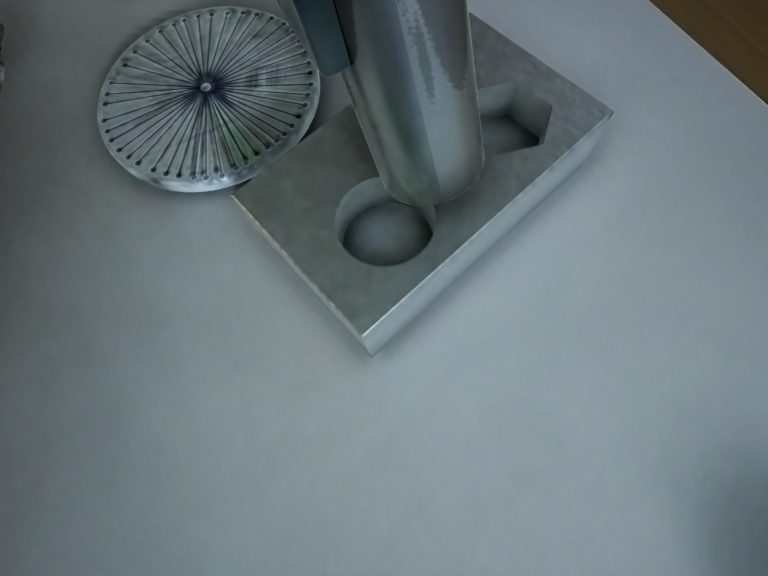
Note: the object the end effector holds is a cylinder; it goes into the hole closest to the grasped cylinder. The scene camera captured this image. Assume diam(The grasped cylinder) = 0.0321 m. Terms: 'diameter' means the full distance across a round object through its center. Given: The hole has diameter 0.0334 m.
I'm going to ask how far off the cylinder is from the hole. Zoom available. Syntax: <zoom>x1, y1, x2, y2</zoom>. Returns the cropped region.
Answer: <zoom>200, 0, 590, 390</zoom>
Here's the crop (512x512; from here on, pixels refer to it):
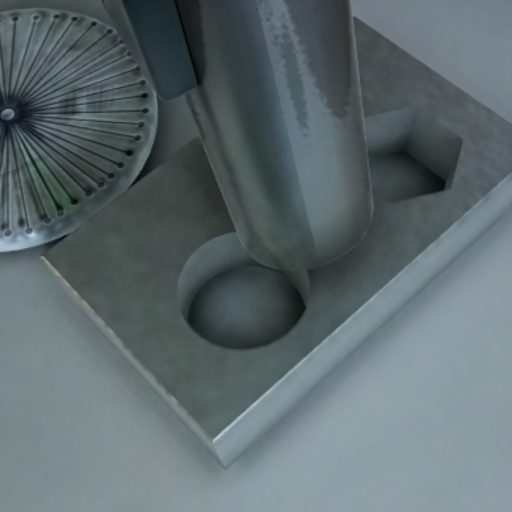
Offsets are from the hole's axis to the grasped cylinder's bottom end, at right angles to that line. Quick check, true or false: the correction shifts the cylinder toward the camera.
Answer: True
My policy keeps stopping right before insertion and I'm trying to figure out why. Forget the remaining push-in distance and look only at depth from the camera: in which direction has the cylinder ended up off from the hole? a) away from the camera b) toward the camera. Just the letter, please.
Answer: a
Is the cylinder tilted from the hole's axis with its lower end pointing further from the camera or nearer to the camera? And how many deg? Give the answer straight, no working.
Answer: Nearer, 11 degrees
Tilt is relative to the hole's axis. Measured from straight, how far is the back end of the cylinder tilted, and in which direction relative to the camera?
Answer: 11°, away from the camera
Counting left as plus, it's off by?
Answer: -15.6 mm
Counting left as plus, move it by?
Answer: 15.6 mm
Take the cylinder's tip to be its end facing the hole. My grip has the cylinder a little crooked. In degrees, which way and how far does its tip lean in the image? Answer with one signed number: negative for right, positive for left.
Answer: -12°
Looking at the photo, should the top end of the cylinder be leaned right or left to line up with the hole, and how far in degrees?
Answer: Right, 12°
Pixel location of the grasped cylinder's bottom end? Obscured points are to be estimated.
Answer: [304, 219]
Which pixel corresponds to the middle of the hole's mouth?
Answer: [242, 288]
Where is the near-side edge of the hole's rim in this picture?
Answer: [243, 349]
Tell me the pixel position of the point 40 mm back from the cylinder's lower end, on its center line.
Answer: [265, 60]
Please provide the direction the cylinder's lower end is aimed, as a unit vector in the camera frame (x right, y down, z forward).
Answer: [0.27, 0.50, 0.83]
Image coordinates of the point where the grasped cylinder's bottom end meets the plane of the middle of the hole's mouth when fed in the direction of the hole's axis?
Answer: [303, 246]
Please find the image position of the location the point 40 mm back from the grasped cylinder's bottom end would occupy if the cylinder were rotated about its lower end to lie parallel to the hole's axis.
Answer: [312, 82]
